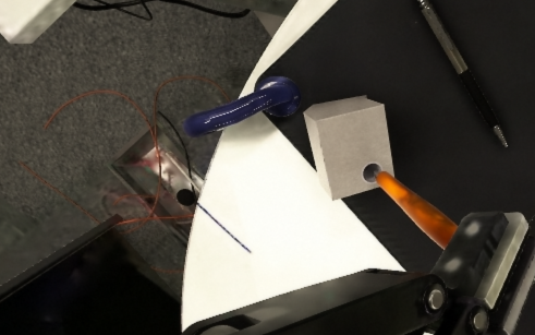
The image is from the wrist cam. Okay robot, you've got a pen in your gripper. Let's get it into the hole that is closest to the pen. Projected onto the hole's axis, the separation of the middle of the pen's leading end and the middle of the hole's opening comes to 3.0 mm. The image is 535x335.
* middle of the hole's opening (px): [372, 172]
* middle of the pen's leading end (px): [375, 171]
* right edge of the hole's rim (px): [381, 171]
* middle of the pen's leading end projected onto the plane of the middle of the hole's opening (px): [373, 170]
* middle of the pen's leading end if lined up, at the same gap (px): [373, 174]
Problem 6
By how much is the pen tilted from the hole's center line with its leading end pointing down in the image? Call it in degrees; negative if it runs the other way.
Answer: 2
